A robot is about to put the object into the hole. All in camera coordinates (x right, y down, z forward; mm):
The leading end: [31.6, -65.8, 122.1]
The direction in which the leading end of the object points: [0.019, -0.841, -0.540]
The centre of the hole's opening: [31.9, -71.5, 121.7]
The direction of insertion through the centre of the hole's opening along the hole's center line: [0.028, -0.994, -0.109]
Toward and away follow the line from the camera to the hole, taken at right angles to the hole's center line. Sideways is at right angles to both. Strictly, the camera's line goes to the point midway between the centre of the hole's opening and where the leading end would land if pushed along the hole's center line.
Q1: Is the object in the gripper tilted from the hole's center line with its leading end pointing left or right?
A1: right
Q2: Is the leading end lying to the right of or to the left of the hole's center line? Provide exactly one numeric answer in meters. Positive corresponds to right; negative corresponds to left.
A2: -0.0001
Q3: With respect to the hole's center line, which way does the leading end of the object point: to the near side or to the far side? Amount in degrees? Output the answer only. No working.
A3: 26° to the near side
